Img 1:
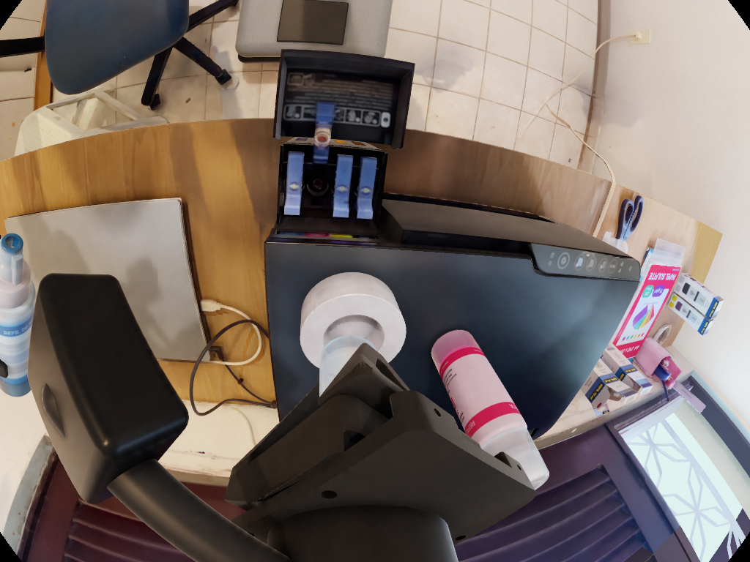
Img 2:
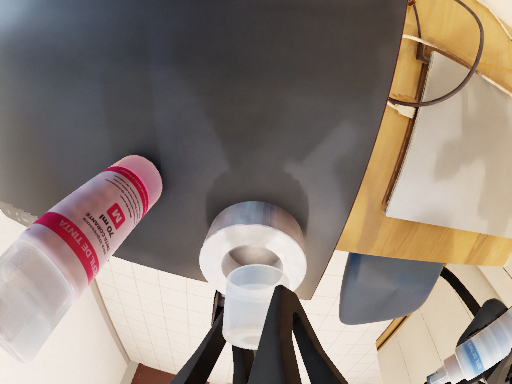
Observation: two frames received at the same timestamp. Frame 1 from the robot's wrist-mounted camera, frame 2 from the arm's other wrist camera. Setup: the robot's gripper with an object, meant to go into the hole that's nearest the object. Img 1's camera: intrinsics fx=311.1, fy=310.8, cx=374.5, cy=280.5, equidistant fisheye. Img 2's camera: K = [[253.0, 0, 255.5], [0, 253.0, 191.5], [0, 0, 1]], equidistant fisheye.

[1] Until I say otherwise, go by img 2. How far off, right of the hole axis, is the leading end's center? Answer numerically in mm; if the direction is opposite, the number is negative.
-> +4.3
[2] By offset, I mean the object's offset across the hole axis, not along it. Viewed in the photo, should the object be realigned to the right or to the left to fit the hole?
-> Left
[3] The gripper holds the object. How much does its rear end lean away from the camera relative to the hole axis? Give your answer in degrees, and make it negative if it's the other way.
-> +10
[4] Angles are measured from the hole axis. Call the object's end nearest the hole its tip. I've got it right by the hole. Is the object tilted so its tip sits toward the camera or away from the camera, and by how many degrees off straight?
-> Tip toward the camera, 10°
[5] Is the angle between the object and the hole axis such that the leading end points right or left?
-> left
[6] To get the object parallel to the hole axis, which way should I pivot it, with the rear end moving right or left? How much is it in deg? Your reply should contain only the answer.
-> left, 4°
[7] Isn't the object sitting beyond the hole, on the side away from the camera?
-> No
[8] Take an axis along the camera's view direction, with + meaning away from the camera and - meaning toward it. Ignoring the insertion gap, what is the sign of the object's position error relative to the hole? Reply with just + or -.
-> -
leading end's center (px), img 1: (349, 360)
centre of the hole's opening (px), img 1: (354, 339)
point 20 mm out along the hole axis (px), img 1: (358, 361)
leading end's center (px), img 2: (257, 282)
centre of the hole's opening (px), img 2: (252, 269)
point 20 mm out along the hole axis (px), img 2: (248, 293)
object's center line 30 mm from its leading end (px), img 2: (256, 331)
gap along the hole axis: 14.6 mm
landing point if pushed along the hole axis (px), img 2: (259, 265)
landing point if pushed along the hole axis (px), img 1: (347, 344)
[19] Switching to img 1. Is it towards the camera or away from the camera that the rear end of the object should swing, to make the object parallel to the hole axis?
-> away
